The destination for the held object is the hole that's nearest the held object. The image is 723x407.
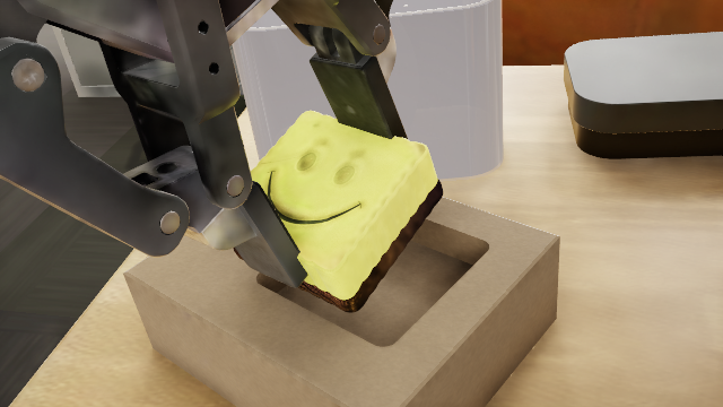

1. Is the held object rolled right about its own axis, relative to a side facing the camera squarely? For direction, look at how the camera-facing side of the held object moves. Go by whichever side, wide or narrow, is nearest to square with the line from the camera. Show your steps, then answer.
Across its bottom, its midline runs from (290, 285) to (383, 168)
Square to the camera, that would run from (267, 260) to (410, 188)
So it's rolled about 32° right
Answer: yes

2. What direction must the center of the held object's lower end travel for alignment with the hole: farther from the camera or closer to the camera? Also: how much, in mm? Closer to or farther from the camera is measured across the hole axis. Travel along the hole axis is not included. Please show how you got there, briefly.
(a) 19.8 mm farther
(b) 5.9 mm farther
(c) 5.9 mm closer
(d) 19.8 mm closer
Bottom at (339, 224), hole at (372, 262)
Gap along the axis ≈ 12.7 mm
Pushed straight in, it lands at (344, 255)
Its miss has a component of 11.1 px farther from the camera
Scale that way ≈ 1.89 px/mm
Offset = 11.1 / 1.89 = 5.9 mm
Answer: c

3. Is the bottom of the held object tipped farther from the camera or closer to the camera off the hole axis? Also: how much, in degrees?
farther, 14°

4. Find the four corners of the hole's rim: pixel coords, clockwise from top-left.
(249, 279), (361, 195), (494, 244), (386, 351)

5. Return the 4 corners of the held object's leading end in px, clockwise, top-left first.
(325, 148), (448, 190), (355, 318), (233, 257)

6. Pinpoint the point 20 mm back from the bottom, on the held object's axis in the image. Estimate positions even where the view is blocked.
(318, 183)

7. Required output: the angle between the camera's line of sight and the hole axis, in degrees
52°

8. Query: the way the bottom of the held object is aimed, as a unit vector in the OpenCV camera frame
[0.28, 0.63, 0.72]

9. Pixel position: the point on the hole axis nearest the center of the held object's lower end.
(367, 230)
